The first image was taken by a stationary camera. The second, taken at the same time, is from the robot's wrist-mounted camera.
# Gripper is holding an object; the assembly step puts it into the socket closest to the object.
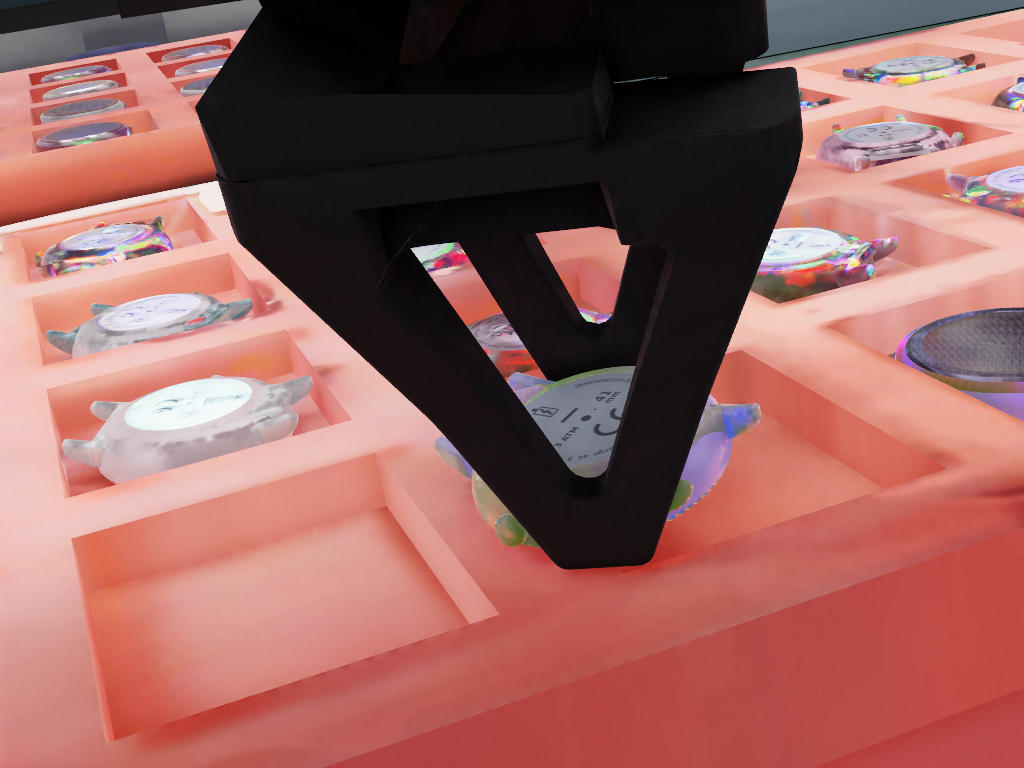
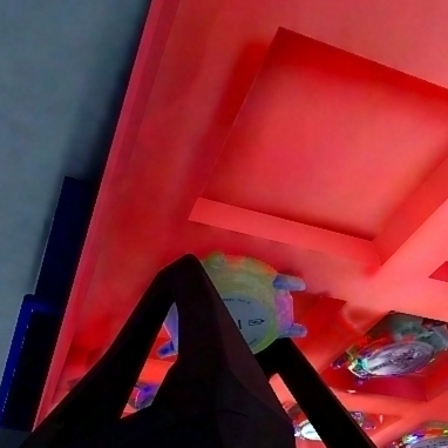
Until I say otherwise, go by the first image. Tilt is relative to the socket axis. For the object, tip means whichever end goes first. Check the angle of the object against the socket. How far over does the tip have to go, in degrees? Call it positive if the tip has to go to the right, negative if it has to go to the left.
-8°
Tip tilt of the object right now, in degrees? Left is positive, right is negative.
-8°
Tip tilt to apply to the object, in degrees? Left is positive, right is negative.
+8°
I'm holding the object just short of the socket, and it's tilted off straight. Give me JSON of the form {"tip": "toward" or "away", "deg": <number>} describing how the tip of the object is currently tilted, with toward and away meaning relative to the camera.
{"tip": "away", "deg": 7}
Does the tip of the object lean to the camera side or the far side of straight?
It leans to the far side, by 7°.
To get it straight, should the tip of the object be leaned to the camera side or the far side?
Lean it 7° to the camera side.
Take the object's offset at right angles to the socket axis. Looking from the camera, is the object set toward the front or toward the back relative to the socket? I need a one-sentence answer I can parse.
It is set toward the front.
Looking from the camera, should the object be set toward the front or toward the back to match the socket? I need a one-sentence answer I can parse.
It should be set toward the back.
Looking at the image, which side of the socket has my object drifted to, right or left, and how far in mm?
Left, 14.9 mm
